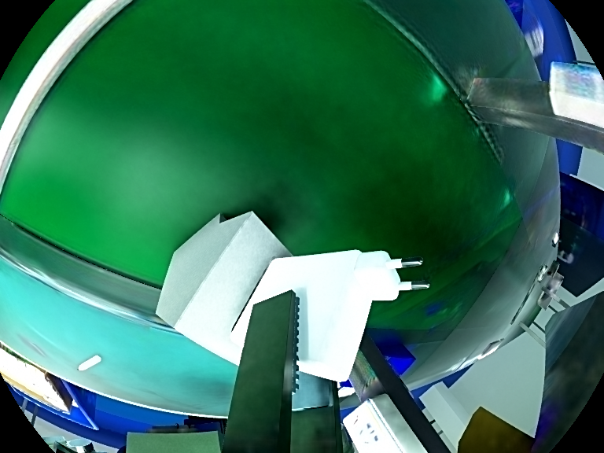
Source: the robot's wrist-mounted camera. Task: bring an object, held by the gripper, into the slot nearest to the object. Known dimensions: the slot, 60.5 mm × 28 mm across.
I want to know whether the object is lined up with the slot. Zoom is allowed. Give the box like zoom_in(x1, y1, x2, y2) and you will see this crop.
zoom_in(160, 83, 530, 453)
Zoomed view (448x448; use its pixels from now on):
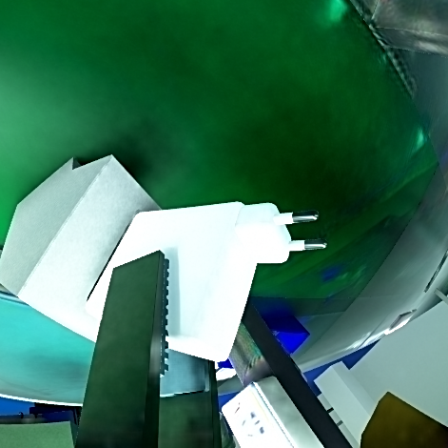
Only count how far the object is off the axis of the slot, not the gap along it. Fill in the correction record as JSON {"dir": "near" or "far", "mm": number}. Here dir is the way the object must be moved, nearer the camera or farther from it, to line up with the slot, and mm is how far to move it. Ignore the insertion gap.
{"dir": "far", "mm": 5.6}
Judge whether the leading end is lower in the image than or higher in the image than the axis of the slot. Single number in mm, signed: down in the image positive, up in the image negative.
2.6
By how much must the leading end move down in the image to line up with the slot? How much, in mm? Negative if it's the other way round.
-2.6
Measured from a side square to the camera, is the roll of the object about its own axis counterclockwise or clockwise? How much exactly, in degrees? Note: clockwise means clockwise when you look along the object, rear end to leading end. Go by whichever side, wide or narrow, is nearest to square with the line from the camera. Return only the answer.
clockwise, 25.5°
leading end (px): [126, 270]
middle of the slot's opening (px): [130, 266]
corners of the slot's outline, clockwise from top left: [138, 206], [166, 235], [123, 325], [84, 302]
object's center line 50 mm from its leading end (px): [208, 279]
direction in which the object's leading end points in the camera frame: [-0.75, 0.16, 0.64]
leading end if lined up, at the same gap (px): [135, 266]
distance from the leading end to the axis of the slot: 6.2 mm
